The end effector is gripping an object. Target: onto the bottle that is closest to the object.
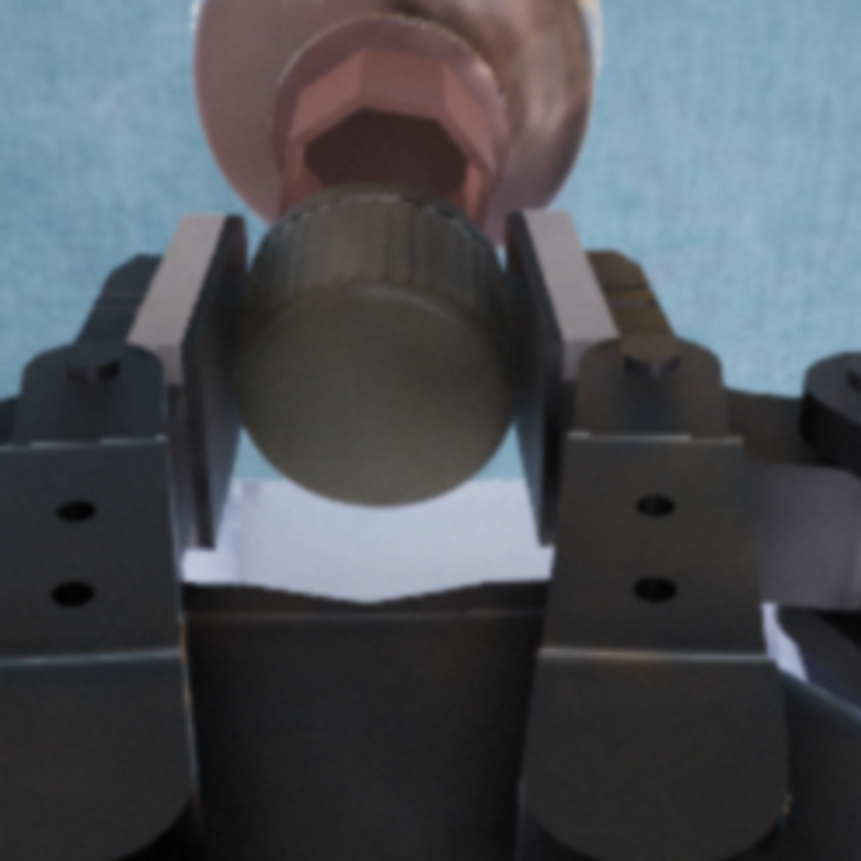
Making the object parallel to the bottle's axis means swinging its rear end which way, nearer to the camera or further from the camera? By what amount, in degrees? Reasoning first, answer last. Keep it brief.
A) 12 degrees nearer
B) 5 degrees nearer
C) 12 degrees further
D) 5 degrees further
If it were straight, the object would be seen about 29° from end-on
It's seen about 34° from end-on
Its rear end leans 34 - 29 = 5° further from the camera, so its leading end points nearer to the camera
Answer: B
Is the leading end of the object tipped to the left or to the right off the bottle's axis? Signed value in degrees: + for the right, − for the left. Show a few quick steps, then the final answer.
Leading end at (377, 299)
10 mm back along its center line: (376, 351)
If it were straight, that would be at (375, 345)
The difference has a component of 1.5 px to the right
At about 9.39 px/mm, that's 1.5 / 9.39 = 0.2 mm
Its rear end leans asin(0.2 / 10) = 1° that way, so its leading end points to the left
Answer: -1
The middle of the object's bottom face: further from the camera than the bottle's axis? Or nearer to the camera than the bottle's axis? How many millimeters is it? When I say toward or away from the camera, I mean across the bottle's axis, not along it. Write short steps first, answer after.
Leading end at (377, 299), bottle at (385, 196)
Gap along the axis ≈ 4.8 mm
Pushed straight on, it lands at (378, 279)
Its miss has a component of 83.4 px further from the camera
Scale that way ≈ 7.75 px/mm
Offset = 83.4 / 7.75 = 10.8 mm
Answer: 10.8 mm further
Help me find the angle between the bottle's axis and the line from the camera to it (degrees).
25
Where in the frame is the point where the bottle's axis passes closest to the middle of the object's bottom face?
(384, 215)
